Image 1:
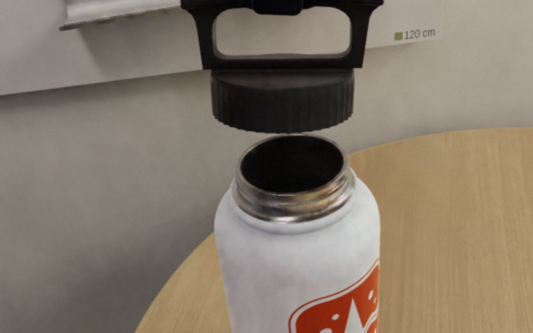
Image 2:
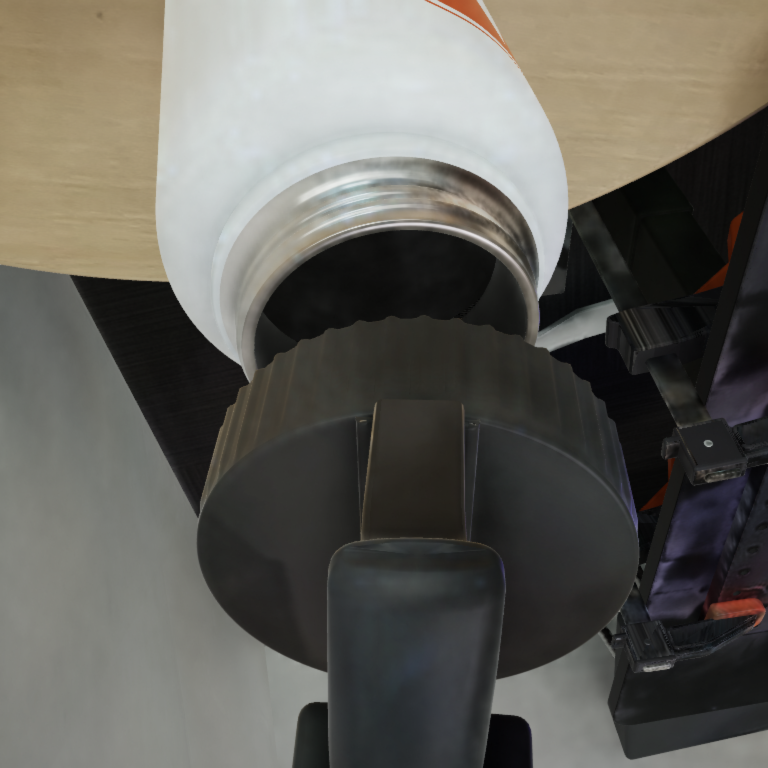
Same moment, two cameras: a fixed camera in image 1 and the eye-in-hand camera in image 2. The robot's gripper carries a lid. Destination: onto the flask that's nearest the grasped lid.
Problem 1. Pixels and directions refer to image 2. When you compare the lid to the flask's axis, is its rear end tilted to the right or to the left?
Left

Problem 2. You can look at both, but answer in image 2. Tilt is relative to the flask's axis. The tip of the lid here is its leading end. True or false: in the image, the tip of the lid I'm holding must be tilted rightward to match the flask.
False

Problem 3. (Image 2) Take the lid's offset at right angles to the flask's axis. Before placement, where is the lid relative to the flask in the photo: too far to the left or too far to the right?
It's too far to the left.

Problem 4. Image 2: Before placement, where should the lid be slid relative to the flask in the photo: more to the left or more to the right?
It should be slid more to the right.

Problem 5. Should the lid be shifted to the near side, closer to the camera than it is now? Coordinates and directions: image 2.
Yes

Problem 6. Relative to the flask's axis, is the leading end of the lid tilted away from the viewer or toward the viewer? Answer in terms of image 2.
Away

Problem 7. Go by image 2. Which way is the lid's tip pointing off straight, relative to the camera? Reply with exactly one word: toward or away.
away
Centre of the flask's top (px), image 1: (291, 161)
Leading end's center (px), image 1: (282, 110)
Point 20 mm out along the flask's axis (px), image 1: (288, 127)
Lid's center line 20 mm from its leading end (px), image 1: (282, 69)
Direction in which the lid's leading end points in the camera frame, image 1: [0.02, 0.92, 0.39]
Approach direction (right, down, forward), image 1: [0.09, 0.82, 0.56]
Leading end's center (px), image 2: (417, 473)
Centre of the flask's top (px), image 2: (393, 346)
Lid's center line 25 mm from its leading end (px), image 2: (414, 595)
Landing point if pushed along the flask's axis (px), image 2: (390, 355)
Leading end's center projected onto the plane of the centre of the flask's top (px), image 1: (286, 161)

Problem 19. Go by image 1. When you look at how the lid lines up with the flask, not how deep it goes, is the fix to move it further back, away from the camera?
No

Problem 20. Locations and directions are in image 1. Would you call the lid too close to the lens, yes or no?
No

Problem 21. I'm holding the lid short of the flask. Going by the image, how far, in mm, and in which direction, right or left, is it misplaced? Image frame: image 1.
2.2 mm, left
